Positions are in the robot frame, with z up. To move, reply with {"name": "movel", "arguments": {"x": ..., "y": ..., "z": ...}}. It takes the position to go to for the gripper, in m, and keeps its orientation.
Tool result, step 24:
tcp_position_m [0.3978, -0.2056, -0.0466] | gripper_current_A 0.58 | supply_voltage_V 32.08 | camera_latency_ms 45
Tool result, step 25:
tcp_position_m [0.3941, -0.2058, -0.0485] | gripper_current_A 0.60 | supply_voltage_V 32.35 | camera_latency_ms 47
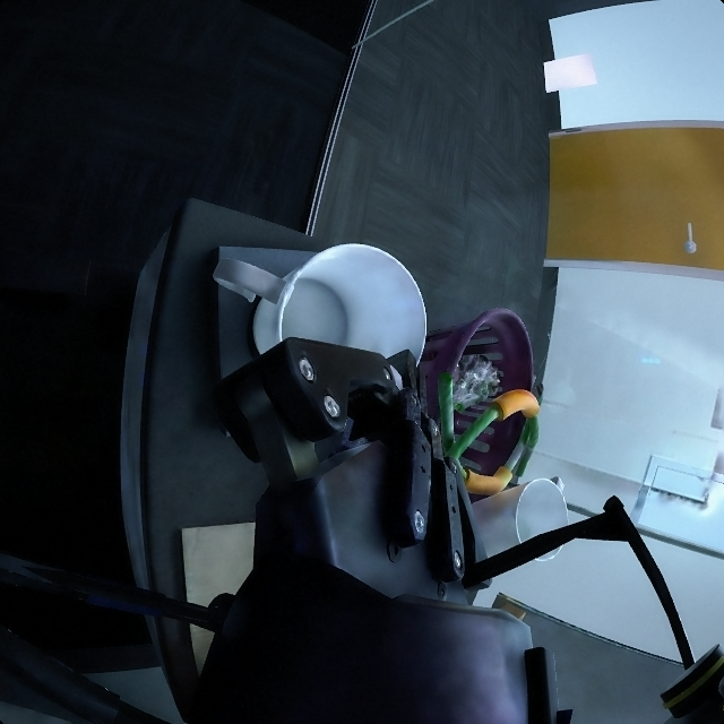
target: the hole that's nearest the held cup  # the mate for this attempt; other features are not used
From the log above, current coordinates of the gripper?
[0.3941, -0.2058, -0.0485]

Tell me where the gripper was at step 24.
[0.3978, -0.2056, -0.0466]

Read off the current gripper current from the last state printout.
0.60 A
